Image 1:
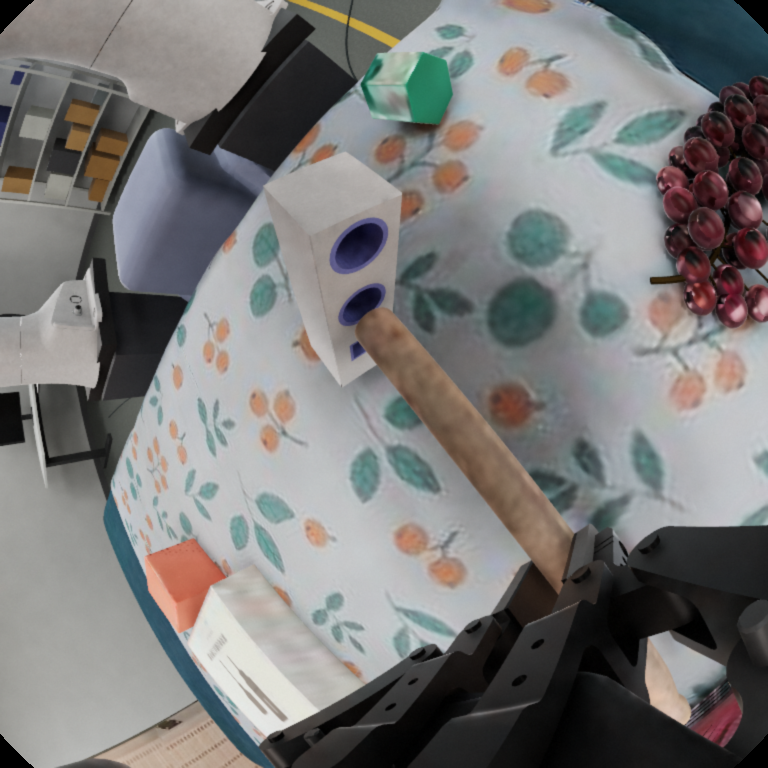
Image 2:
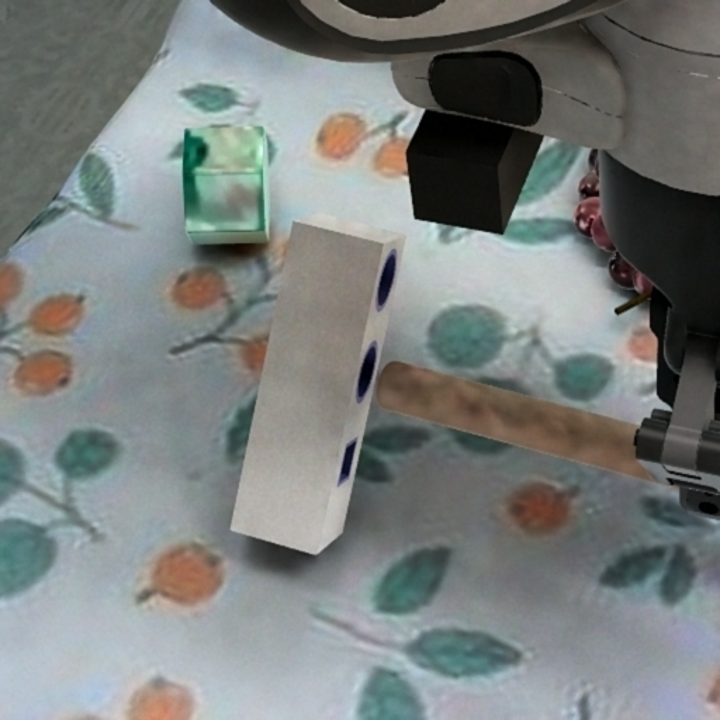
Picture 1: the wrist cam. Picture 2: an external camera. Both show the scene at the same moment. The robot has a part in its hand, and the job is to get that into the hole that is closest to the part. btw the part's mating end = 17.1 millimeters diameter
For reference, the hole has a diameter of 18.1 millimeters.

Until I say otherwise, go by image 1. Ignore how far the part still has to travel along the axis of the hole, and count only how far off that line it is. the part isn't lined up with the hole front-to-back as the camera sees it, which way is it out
back, away from the camera
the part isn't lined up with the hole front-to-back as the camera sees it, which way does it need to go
forward, toward the camera
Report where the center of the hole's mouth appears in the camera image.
[362, 305]
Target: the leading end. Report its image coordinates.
[367, 318]
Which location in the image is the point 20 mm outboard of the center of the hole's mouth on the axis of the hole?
[393, 341]
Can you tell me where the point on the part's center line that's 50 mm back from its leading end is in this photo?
[452, 419]
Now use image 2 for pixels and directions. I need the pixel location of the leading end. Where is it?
[378, 382]
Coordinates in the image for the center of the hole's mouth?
[366, 371]
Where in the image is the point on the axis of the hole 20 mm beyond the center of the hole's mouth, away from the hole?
[422, 386]
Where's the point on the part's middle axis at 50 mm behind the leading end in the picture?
[519, 419]
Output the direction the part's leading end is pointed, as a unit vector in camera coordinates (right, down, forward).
[-0.94, -0.25, 0.22]
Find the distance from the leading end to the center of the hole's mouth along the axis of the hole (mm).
4.9 mm
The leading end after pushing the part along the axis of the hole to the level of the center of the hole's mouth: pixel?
[364, 378]
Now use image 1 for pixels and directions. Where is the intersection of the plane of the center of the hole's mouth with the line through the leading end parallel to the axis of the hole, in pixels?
[360, 309]
